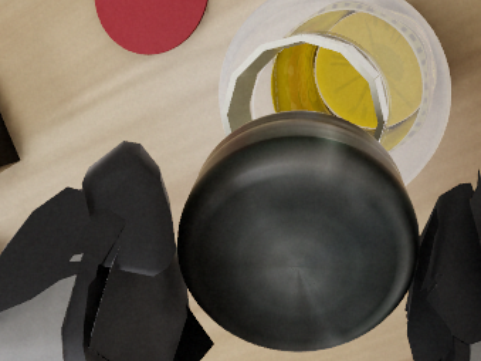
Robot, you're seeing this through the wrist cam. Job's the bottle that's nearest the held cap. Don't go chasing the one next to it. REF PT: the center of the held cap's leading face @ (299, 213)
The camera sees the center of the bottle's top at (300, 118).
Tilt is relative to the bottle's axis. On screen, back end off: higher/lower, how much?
Lower, 8°

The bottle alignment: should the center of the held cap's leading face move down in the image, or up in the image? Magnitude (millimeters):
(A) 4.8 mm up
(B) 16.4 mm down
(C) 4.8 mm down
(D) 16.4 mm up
D

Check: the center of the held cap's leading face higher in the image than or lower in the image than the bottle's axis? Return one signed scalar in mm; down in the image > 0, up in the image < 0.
+16.4

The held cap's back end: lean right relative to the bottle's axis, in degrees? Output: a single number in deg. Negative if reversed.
+12

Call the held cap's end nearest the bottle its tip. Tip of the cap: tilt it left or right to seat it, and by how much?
Right by 12°

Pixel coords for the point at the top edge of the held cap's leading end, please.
(300, 109)

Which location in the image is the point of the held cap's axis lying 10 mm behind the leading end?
(298, 237)

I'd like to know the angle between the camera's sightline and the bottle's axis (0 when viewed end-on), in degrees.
15

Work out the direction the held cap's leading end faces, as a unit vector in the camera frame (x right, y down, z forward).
[0.07, -0.22, 0.97]

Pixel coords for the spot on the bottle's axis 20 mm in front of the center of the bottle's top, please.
(275, 134)

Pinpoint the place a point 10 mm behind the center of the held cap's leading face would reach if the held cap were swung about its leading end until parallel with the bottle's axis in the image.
(287, 230)
